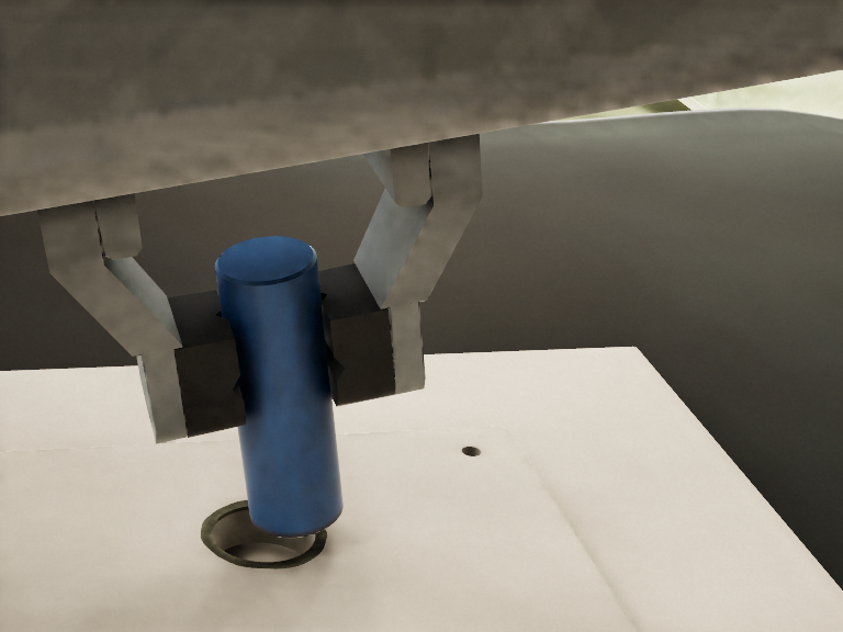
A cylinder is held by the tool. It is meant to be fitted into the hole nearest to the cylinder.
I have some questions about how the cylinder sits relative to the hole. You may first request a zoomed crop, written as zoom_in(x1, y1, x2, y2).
zoom_in(70, 70, 580, 580)
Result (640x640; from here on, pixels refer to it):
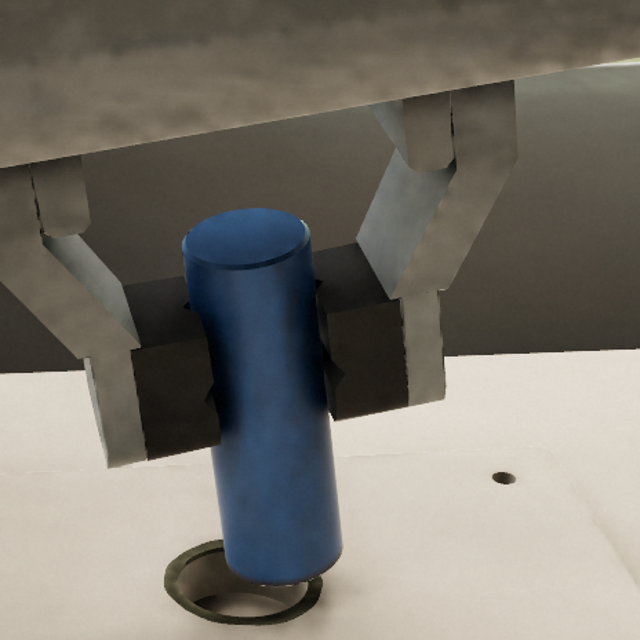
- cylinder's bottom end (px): (284, 553)
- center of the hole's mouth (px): (242, 580)
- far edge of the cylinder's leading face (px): (285, 518)
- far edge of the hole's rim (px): (245, 545)
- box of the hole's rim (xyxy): [177, 546, 308, 617]
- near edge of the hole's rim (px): (239, 617)
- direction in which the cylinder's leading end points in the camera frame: [0.06, 0.86, 0.50]
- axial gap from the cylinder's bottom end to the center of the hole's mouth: 5 mm
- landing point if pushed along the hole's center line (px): (282, 585)
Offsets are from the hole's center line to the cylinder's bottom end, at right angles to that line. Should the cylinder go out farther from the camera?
Yes
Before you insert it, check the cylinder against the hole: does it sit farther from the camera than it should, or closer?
Closer
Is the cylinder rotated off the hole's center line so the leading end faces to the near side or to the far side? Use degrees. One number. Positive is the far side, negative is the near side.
5
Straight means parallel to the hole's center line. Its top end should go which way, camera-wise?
Away from the camera.
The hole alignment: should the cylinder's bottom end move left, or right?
left
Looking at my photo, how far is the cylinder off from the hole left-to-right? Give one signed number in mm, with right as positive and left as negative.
+5 mm
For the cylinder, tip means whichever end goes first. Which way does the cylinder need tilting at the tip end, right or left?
Left
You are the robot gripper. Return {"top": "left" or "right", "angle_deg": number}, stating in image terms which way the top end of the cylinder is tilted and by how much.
{"top": "left", "angle_deg": 9}
